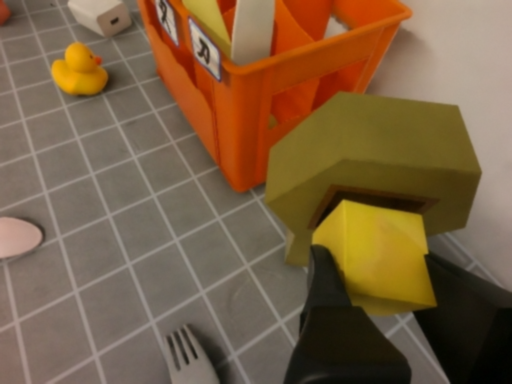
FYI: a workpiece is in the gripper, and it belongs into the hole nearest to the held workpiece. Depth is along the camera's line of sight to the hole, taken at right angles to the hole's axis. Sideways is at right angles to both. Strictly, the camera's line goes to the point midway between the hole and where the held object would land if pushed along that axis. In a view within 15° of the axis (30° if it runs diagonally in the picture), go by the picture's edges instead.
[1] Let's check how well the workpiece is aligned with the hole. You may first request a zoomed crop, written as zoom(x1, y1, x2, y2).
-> zoom(260, 100, 510, 350)
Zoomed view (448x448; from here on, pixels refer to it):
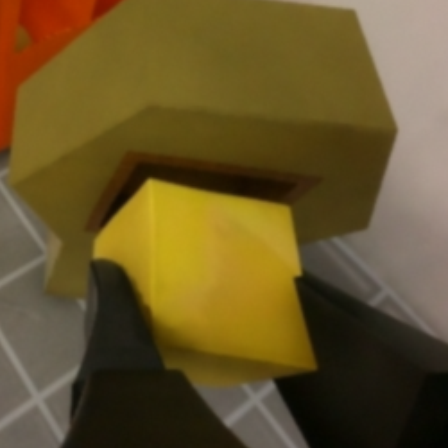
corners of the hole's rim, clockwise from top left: (138, 161), (305, 181), (224, 243), (96, 228)
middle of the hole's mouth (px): (187, 208)
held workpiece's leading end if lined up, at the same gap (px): (190, 234)
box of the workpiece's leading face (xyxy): [91, 176, 294, 256]
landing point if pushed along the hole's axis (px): (180, 194)
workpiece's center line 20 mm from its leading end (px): (189, 300)
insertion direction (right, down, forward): [0.11, -0.86, 0.50]
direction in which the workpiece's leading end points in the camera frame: [0.11, -0.86, 0.51]
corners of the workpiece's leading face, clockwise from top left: (148, 176), (294, 204), (207, 256), (91, 235)
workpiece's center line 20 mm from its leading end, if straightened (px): (189, 301)
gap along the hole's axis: 8 mm
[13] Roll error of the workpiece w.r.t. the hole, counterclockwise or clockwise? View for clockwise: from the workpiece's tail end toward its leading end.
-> clockwise
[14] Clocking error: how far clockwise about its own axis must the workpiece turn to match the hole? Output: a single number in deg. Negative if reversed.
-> -7
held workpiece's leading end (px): (182, 221)
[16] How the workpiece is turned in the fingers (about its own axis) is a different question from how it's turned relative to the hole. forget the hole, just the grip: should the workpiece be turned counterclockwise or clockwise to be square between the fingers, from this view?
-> counterclockwise
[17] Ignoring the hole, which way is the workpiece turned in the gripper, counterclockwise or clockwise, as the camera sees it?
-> It's turned clockwise in the gripper.
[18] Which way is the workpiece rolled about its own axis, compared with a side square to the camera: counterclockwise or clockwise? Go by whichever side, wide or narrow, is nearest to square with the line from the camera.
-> clockwise
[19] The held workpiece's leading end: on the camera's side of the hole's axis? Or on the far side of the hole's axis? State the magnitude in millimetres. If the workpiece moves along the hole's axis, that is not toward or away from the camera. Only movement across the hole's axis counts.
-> 8 mm to the camera's side
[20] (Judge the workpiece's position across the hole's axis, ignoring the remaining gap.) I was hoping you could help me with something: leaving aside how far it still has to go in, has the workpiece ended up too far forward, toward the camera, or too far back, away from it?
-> forward
